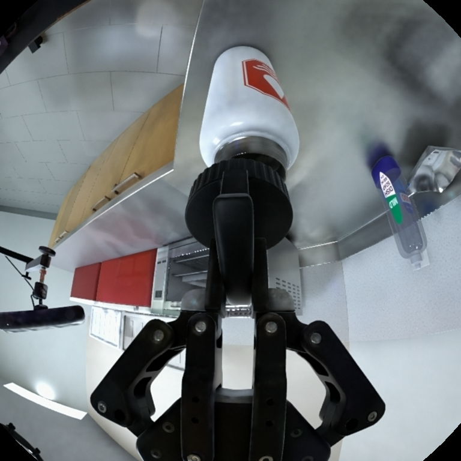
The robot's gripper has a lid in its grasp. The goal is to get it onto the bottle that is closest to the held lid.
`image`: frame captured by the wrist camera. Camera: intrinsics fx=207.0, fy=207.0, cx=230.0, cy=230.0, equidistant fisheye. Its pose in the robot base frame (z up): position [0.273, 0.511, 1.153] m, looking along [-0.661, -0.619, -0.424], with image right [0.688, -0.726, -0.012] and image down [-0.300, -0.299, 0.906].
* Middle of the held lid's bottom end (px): [239, 202]
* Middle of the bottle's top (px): [251, 178]
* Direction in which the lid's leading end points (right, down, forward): [0.03, -0.72, 0.69]
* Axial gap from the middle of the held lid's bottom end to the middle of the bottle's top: 26.6 mm
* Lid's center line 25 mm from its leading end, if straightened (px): [239, 235]
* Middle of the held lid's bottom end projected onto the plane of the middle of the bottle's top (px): [238, 173]
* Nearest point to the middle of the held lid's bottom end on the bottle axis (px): [253, 206]
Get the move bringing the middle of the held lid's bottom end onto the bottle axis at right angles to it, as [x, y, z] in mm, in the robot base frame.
[3.4, -11.3, 0.0]
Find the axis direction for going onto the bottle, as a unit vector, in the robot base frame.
[0.00, 0.00, -1.00]
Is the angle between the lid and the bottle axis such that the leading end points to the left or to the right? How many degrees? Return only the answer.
0 degrees
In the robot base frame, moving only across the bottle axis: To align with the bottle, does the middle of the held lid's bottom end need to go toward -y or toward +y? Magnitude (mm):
11.3 mm -y
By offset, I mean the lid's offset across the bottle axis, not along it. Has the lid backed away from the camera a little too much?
No
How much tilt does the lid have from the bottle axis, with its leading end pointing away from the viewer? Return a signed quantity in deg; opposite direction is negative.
18
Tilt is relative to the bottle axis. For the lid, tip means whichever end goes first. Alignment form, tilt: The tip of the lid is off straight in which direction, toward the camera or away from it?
The tip is off straight by 18° away from the camera.
